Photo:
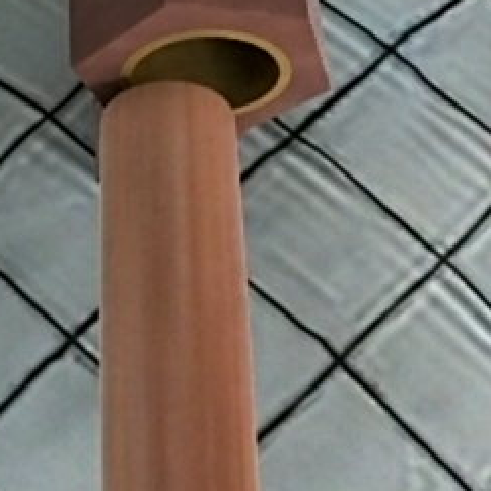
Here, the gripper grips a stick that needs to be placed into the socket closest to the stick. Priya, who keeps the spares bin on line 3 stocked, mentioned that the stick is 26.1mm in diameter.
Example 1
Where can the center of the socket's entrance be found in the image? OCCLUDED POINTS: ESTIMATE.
(205, 77)
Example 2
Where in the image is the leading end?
(167, 118)
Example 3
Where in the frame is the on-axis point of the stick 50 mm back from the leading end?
(175, 341)
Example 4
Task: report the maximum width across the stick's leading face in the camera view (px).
133 px
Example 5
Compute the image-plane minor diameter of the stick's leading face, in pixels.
79 px
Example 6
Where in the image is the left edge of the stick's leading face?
(101, 123)
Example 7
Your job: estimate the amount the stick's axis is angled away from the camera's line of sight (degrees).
51 degrees
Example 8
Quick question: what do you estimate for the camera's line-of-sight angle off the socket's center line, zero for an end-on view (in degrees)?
57 degrees
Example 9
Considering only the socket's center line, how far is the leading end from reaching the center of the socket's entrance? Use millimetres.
5.0 mm
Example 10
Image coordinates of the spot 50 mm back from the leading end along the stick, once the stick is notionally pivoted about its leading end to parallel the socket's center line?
(182, 355)
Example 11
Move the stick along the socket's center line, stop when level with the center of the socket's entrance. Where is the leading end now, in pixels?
(166, 98)
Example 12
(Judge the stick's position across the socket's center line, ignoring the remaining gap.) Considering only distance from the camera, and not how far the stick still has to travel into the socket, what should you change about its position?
Move it closer to the camera
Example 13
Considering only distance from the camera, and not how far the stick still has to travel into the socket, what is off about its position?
It is too far from the camera
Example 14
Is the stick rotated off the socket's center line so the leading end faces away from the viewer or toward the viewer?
away
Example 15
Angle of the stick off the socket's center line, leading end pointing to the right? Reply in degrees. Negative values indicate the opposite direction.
1
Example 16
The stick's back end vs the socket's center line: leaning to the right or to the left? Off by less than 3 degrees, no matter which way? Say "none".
none
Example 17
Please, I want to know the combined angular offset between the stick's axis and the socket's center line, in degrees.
9 degrees
